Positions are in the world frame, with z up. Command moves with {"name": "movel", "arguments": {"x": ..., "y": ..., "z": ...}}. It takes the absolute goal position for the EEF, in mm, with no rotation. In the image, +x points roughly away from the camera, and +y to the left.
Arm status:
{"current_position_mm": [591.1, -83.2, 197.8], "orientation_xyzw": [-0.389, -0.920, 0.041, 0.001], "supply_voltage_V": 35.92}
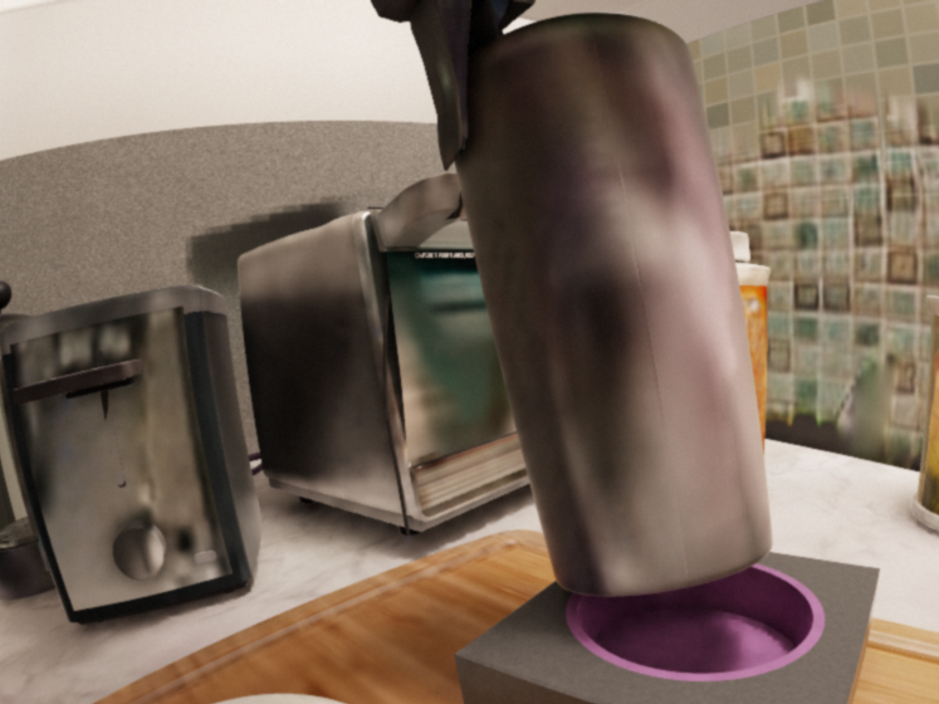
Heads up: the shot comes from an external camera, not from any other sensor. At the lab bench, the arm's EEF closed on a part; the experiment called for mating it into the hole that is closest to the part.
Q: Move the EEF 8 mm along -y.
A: {"name": "movel", "arguments": {"x": 591.1, "y": -91.2, "z": 197.8}}
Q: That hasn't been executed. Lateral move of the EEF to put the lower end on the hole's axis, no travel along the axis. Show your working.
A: Now at [591.1, -83.2, 197.8]
Move by [-11.3, -9.7, 0.0]
x: 591.1 - 11.3 = 579.8
y: -83.2 - 9.7 = -92.9
z: 197.8 + 0.0 = 197.8
=> {"name": "movel", "arguments": {"x": 579.8, "y": -92.9, "z": 197.8}}
